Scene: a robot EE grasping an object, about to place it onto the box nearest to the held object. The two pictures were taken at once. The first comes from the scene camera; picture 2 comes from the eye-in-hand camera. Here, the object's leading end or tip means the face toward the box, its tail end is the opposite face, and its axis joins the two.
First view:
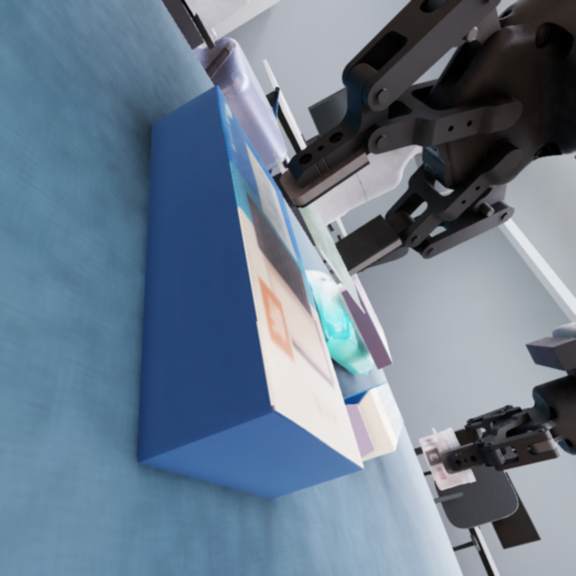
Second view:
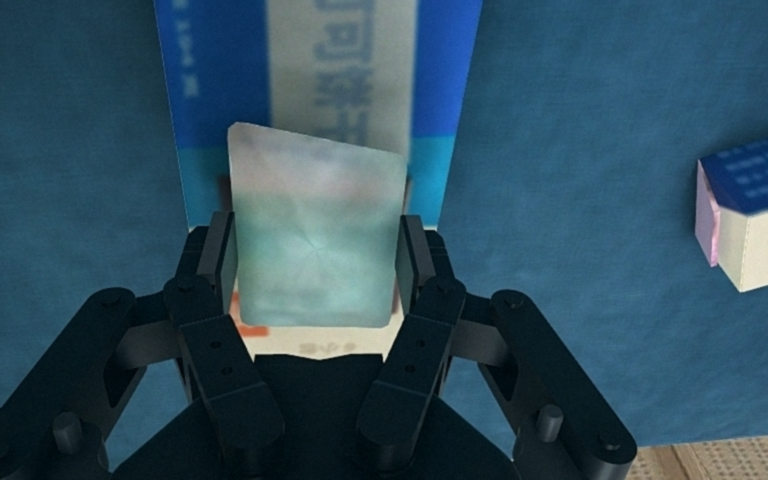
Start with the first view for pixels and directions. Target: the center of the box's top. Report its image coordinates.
(281, 248)

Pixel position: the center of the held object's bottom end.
(315, 232)

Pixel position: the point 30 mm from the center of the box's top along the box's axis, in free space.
(332, 224)

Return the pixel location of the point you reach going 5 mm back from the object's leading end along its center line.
(324, 227)

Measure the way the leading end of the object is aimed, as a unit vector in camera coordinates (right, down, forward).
[-0.85, 0.49, 0.20]

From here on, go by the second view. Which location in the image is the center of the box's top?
(318, 197)

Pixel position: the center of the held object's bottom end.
(318, 236)

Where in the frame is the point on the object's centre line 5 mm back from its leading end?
(318, 245)

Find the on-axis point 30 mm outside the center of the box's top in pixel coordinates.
(322, 253)

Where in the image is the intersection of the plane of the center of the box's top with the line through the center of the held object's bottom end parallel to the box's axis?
(316, 199)

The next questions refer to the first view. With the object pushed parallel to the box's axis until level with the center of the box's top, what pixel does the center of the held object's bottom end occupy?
(281, 248)

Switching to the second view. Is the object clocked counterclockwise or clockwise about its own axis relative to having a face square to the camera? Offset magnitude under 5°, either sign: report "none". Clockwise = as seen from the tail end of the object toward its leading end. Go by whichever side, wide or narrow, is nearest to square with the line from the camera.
none

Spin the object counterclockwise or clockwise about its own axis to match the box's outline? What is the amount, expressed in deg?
0°

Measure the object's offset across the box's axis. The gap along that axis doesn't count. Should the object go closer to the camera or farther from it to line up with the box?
Closer

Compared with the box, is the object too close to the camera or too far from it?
Too far

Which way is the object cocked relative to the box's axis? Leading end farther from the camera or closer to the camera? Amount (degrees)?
5° farther

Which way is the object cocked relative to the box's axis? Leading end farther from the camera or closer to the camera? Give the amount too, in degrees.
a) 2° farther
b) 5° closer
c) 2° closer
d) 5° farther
d

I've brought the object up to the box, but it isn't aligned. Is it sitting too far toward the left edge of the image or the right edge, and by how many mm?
The left edge, 1 mm

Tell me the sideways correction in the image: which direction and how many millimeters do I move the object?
Right, 1 mm
